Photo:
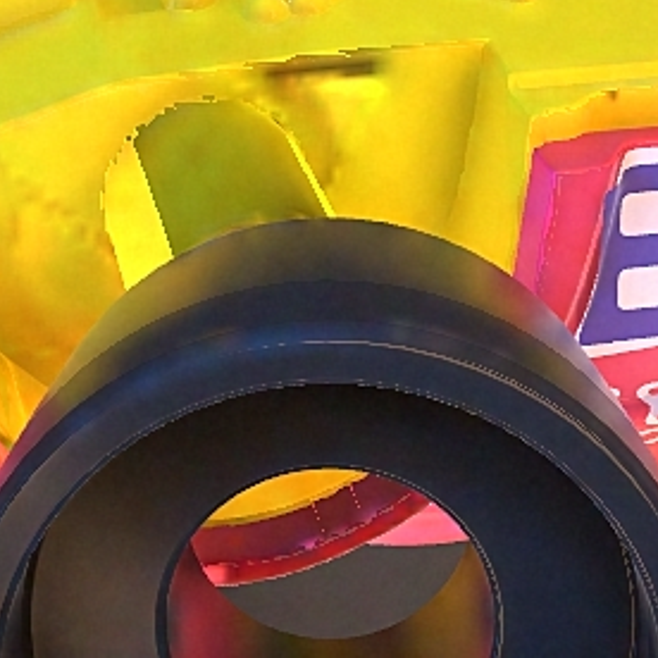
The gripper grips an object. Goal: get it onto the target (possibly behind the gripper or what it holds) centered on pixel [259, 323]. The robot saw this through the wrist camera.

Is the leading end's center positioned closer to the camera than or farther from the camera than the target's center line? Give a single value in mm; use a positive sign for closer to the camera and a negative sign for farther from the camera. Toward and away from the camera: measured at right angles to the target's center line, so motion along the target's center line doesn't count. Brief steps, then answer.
Leading end at (329, 502), target at (259, 323)
Gap along the axis ≈ 20.4 mm
Pushed straight on, it lands at (265, 344)
Its miss has a component of 20.9 px farther from the camera
Scale that way ≈ 9.71 px/mm
Offset = 20.9 / 9.71 = 2.2 mm
=> -2.2
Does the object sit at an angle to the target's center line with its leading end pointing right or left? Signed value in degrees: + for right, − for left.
11
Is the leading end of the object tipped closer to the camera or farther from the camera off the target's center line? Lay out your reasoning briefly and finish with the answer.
Leading end at (329, 502)
10 mm back along its center line: (329, 579)
If it were straight, that would be at (368, 599)
The difference has a component of 29.0 px closer to the camera
At about 11.28 px/mm, that's 29.0 / 11.28 = 2.6 mm
Its rear end leans asin(2.6 / 10) = 15° that way, so its leading end points farther from the camera
=> Farther
